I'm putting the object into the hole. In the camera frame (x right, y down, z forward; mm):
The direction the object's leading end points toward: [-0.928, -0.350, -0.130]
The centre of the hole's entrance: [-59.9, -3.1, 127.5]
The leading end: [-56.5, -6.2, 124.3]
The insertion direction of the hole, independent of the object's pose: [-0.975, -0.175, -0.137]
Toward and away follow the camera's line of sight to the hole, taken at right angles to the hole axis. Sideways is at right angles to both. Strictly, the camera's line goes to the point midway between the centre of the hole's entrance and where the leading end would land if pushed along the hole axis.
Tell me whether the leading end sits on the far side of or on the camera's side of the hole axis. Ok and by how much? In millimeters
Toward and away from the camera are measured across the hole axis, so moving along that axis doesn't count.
Camera's side, 3.7 mm
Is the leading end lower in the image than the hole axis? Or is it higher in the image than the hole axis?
Higher
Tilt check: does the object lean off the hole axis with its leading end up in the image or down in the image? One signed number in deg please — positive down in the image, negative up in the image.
-10.4
